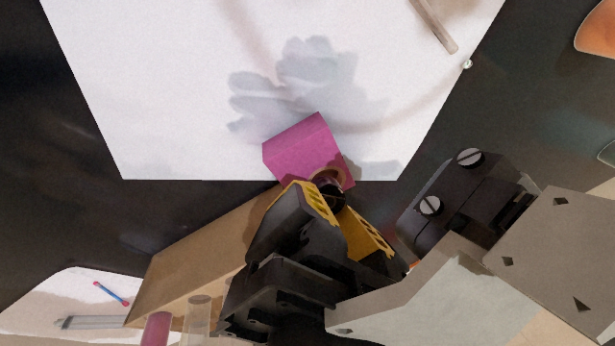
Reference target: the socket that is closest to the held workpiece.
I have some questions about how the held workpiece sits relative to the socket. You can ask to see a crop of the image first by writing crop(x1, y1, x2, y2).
crop(280, 120, 380, 220)
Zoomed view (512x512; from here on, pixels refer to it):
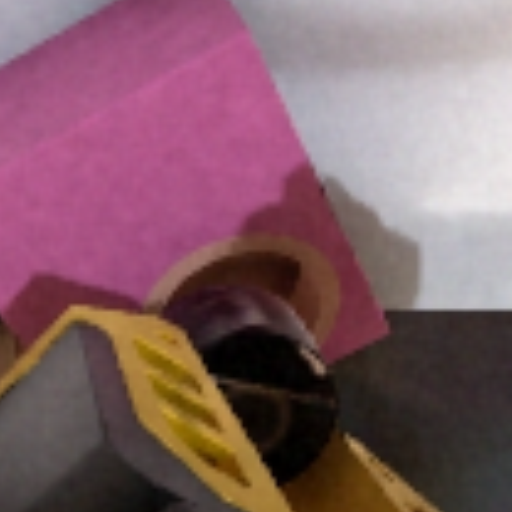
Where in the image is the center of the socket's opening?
(240, 318)
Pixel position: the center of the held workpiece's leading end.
(224, 362)
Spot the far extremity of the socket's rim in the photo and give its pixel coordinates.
(261, 372)
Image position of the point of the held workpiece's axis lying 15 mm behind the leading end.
(242, 405)
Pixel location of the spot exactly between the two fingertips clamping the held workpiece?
(236, 393)
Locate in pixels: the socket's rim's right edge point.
(319, 287)
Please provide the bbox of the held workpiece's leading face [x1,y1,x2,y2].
[137, 282, 308, 437]
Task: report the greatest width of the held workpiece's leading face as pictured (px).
174 px
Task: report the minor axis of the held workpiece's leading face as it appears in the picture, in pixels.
150 px
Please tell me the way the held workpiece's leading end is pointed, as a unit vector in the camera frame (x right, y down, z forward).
[-0.13, -0.38, 0.91]
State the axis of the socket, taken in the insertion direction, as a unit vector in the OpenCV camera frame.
[-0.20, -0.61, 0.77]
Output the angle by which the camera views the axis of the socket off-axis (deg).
44°
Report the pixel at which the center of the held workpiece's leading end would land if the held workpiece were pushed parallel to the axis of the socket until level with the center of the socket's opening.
(206, 316)
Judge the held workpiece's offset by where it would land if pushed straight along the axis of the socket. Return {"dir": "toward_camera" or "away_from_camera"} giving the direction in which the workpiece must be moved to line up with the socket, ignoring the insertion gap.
{"dir": "away_from_camera"}
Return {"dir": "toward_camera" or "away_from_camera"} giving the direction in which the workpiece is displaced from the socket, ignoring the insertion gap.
{"dir": "toward_camera"}
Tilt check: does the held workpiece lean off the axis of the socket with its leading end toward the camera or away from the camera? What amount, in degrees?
away, 16°
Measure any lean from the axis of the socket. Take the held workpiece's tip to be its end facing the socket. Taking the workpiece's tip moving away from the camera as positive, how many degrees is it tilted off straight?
16°
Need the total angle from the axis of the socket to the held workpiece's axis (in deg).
16°
